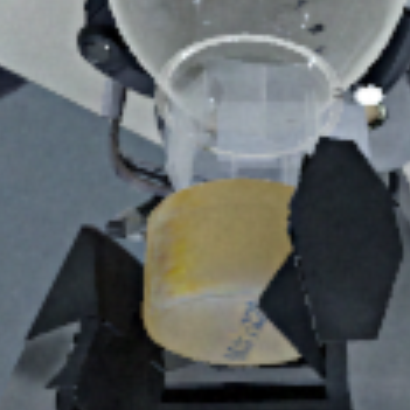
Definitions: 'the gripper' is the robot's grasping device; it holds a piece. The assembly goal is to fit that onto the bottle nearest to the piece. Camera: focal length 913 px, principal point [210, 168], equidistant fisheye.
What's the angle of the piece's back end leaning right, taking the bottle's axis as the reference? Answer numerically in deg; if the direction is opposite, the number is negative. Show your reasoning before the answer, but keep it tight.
Leading end at [243, 228]
10 mm back along its center line: [242, 288]
If it were straight, that would be at [241, 287]
The difference has a component of 1.7 px right
At about 6.86 px/mm, that's 1.7 / 6.86 = 0.2 mm
Its back end leans asin(0.2 / 10) = 1° that way, so its leading end points left
=> 1
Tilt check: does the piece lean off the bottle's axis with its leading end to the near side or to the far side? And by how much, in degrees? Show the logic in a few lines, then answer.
If it were straight, the piece would be seen about 59° from end-on
It's seen about 60° from end-on
Its back end leans 60 - 59 = 1° to the far side, so its leading end points to the near side
=> 1 degree to the near side
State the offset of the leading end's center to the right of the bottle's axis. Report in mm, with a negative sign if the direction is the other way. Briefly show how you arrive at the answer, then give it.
Leading end at [243, 228], bottle at [244, 183]
Gap along the axis ≈ 5.4 mm
Pushed straight on, it lands at [245, 198]
Its miss has a component of 0.9 px right
Scale that way ≈ 6.56 px/mm
Offset = 0.9 / 6.56 = 0.1 mm
=> 0.1
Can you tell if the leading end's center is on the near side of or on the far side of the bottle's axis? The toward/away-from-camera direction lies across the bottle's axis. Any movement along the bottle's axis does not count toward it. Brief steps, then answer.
Leading end at [243, 228], bottle at [244, 183]
Gap along the axis ≈ 5.4 mm
Pushed straight on, it lands at [245, 198]
Its miss has a component of 15.3 px to the far side
Scale that way ≈ 3.58 px/mm
Offset = 15.3 / 3.58 = 4.3 mm
=> Far side
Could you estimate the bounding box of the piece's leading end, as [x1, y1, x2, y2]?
[147, 176, 339, 272]
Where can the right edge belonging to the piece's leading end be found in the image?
[339, 230]
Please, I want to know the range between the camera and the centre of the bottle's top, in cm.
13.7 cm
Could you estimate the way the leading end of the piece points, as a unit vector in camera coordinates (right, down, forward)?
[0.03, -0.83, 0.55]
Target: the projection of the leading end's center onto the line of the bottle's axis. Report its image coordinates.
[243, 213]
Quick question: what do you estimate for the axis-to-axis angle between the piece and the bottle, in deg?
2
